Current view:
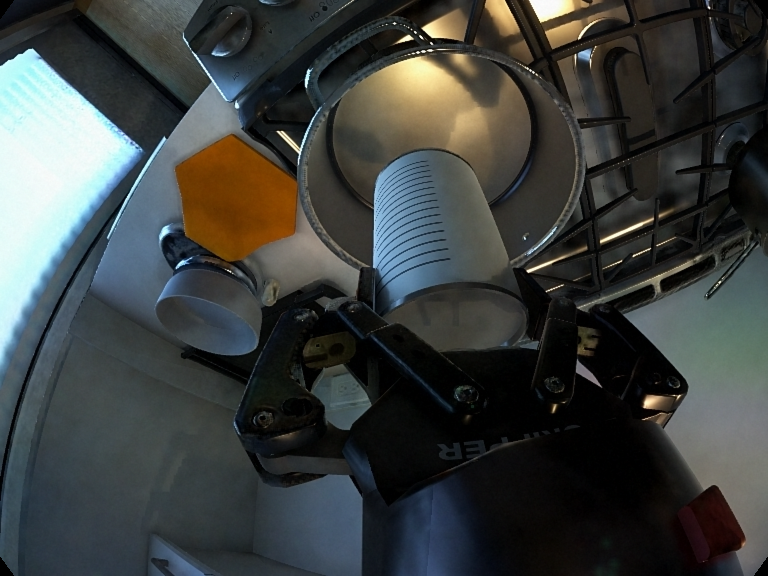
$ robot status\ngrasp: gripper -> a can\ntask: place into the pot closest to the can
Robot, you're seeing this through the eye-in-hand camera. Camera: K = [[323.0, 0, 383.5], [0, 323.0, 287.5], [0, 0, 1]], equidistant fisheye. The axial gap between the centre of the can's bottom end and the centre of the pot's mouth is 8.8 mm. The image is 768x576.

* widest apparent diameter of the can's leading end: 106 px
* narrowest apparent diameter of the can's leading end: 86 px
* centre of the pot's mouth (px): (448, 196)
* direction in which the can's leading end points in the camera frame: [-0.01, -0.78, 0.63]
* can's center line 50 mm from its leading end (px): (436, 243)
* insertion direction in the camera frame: [0.01, -0.79, 0.62]
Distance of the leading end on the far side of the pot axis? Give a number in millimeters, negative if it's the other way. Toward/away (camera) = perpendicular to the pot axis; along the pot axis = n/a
-11.7
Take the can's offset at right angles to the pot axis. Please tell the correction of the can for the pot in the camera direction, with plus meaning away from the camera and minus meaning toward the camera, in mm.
+11.7 mm
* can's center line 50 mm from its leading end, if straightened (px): (434, 244)
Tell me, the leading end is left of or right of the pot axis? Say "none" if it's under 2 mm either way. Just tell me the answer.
left
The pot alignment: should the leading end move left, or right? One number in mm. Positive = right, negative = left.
+14.9
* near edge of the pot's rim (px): (417, 55)
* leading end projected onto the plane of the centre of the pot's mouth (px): (425, 187)
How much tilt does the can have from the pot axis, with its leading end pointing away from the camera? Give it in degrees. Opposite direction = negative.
+1
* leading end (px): (427, 194)
